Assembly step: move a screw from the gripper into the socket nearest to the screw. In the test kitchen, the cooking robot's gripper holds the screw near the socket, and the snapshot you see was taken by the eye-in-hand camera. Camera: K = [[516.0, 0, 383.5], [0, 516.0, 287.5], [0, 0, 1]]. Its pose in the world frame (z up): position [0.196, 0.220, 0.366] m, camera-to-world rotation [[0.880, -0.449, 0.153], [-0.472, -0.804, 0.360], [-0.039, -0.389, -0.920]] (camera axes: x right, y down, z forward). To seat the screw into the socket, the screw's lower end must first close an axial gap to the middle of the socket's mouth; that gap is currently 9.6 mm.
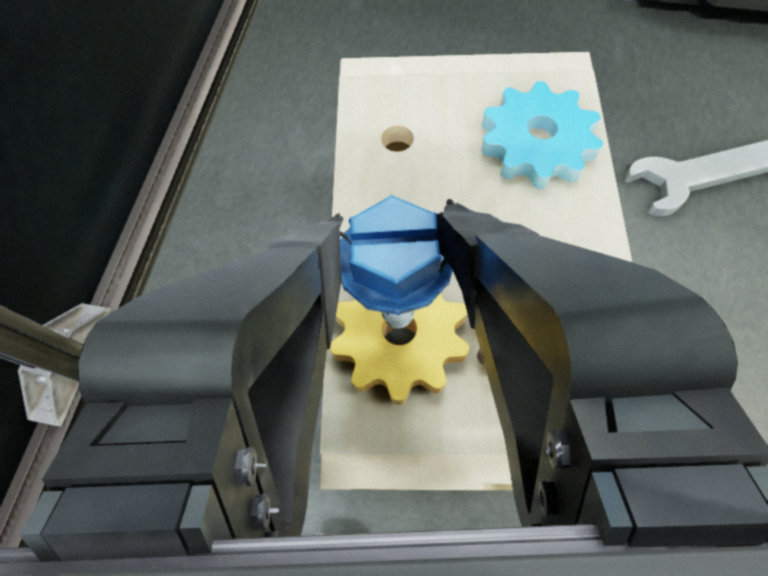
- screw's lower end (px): (398, 315)
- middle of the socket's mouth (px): (399, 328)
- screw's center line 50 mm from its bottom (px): (396, 251)
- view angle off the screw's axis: 21°
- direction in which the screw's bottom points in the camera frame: [0.04, 0.40, 0.92]
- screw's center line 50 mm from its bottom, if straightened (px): (396, 253)
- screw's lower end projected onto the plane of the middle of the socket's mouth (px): (399, 323)
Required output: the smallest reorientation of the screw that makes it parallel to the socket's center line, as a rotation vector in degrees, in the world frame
[1, 0, 0]
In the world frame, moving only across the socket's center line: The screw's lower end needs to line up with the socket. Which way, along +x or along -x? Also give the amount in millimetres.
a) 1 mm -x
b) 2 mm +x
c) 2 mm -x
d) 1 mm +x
a
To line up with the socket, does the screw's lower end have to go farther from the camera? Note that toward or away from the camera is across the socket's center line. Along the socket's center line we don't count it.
no
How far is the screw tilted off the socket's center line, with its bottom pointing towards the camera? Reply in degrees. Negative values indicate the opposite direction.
1
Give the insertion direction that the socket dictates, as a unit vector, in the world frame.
[0.00, 0.00, -1.00]
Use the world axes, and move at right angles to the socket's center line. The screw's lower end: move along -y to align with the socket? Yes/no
yes
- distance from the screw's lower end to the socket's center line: 2 mm
